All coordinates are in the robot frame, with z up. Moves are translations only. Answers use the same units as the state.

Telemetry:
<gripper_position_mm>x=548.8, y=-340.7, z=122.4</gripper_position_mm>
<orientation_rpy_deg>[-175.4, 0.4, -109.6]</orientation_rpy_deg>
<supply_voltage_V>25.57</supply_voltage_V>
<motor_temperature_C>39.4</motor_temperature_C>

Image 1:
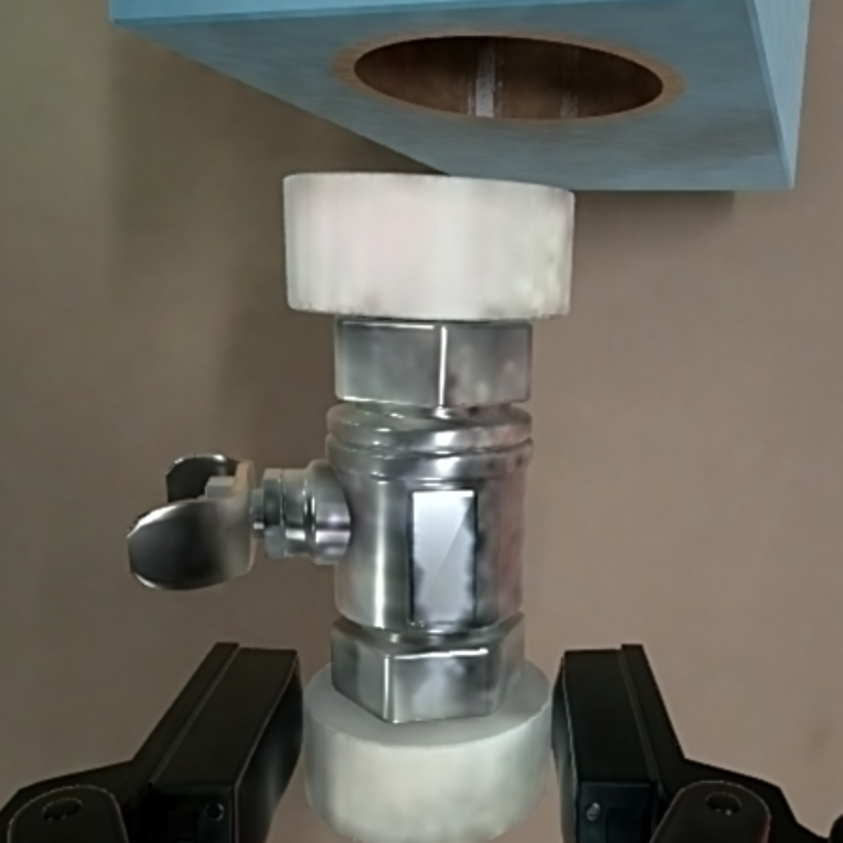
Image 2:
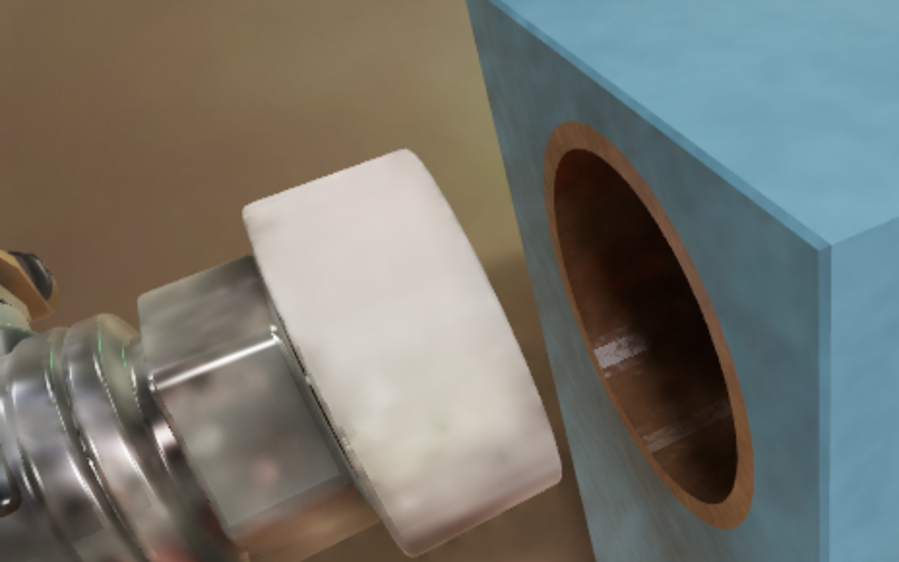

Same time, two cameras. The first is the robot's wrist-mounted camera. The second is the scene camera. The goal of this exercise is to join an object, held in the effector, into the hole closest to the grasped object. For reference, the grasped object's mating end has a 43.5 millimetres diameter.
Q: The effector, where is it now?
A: x=548.8, y=-340.7, z=122.4
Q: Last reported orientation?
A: [-175.4, 0.4, -109.6]
